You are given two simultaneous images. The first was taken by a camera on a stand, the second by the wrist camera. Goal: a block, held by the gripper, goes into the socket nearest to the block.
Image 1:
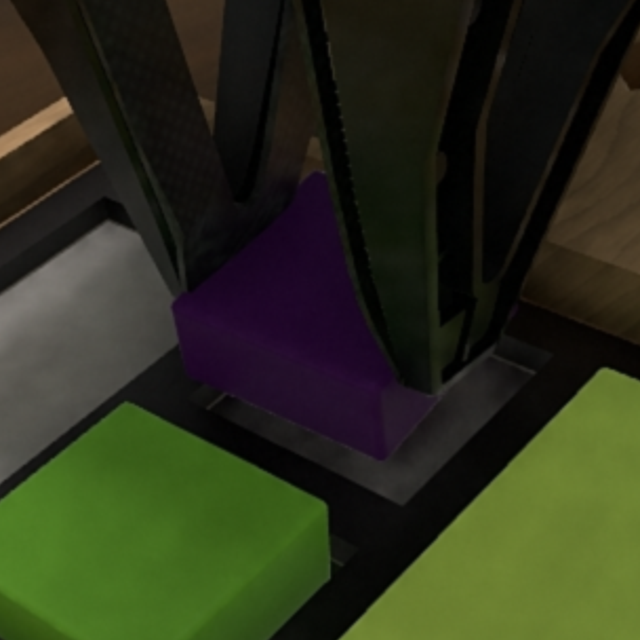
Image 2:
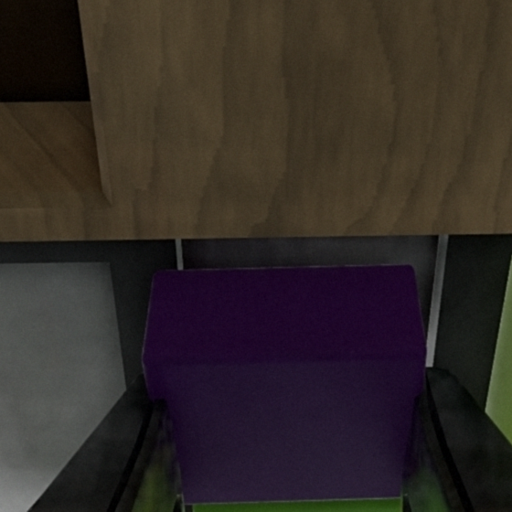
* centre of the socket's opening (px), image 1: (370, 376)
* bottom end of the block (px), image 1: (351, 344)
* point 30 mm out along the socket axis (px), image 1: (364, 143)
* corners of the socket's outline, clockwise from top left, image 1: (184, 399), (342, 269), (555, 354), (403, 507)
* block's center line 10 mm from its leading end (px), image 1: (342, 276)
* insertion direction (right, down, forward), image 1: [0.09, 0.74, 0.66]
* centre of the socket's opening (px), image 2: (310, 326)
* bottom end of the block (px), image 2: (286, 344)
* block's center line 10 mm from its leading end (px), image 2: (287, 426)
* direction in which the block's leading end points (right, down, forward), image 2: [-0.02, -0.59, 0.81]
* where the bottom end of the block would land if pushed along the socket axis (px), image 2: (286, 323)
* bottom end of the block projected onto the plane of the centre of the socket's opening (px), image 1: (352, 365)

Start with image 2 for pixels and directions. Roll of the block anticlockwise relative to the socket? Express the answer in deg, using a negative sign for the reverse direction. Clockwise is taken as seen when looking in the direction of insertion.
1

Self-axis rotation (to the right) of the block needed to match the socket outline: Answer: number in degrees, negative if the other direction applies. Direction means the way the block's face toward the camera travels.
1

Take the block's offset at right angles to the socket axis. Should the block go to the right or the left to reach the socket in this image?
The right

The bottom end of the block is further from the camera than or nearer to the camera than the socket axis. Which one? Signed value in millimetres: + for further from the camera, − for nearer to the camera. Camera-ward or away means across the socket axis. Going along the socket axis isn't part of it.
-1

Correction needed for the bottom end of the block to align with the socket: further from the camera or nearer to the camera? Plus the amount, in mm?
1 mm further

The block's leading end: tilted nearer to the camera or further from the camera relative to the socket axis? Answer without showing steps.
nearer

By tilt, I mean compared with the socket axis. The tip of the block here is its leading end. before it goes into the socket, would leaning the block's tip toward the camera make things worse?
yes

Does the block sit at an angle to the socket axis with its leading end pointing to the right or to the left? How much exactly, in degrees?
1 deg right

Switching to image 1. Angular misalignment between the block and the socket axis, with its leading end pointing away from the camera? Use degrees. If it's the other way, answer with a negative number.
4

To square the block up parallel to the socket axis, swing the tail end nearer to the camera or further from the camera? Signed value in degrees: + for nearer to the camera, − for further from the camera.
-4
